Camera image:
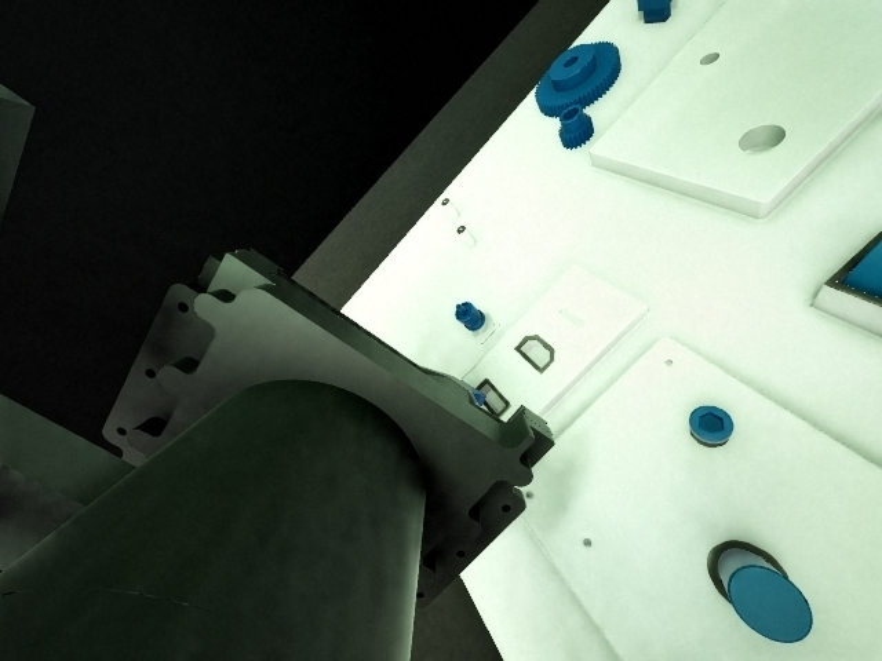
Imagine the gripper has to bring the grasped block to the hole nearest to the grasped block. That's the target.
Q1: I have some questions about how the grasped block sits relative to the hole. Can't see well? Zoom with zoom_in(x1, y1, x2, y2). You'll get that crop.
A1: zoom_in(410, 290, 550, 430)
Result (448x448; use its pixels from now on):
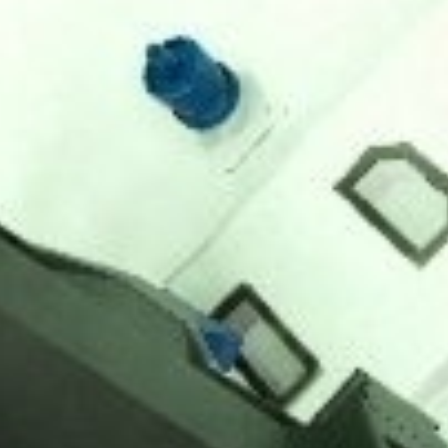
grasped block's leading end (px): (197, 330)
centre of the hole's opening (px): (260, 346)
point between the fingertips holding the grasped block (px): (137, 322)
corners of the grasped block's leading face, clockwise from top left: (166, 289), (245, 339), (229, 372), (152, 321)
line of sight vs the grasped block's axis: 30°
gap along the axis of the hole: 6.4 mm
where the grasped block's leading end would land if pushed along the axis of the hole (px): (213, 338)
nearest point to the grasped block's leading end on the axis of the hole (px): (244, 338)

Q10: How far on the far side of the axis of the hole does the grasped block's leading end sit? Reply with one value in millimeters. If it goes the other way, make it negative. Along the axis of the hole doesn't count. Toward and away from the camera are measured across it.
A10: 9.4

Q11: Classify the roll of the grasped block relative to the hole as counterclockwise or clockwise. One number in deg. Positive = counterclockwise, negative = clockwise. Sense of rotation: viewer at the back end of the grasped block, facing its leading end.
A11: 15

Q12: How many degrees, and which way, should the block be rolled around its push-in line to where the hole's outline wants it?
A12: 15° clockwise.

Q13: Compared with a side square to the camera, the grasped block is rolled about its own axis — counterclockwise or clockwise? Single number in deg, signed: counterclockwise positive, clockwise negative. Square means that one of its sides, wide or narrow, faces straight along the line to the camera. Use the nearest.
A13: -27

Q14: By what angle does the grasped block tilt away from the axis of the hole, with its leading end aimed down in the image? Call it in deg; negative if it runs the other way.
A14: -12
